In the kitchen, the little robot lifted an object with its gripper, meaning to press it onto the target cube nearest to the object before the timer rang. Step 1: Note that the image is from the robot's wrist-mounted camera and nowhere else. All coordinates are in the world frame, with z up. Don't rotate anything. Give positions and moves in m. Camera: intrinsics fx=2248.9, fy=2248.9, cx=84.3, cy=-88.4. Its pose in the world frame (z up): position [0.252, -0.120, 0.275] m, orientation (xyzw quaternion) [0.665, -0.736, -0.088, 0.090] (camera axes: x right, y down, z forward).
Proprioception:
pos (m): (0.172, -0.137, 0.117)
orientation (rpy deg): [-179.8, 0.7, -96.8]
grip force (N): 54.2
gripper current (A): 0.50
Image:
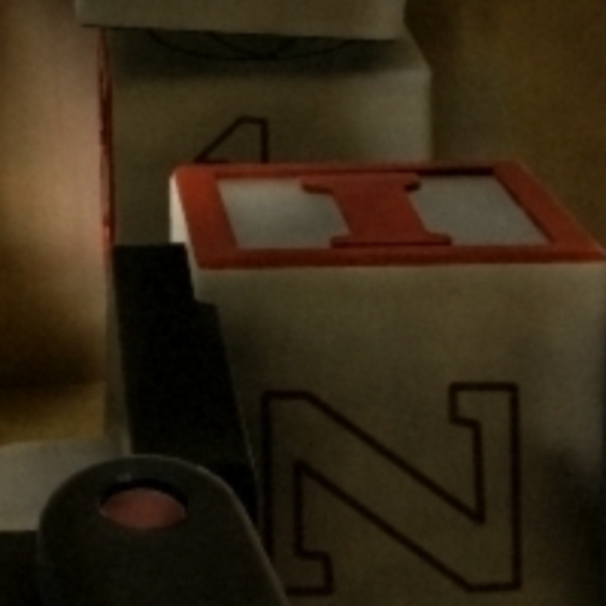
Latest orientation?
[-179.8, 0.7, -96.8]
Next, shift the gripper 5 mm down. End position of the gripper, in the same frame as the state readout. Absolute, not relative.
(0.172, -0.137, 0.112)
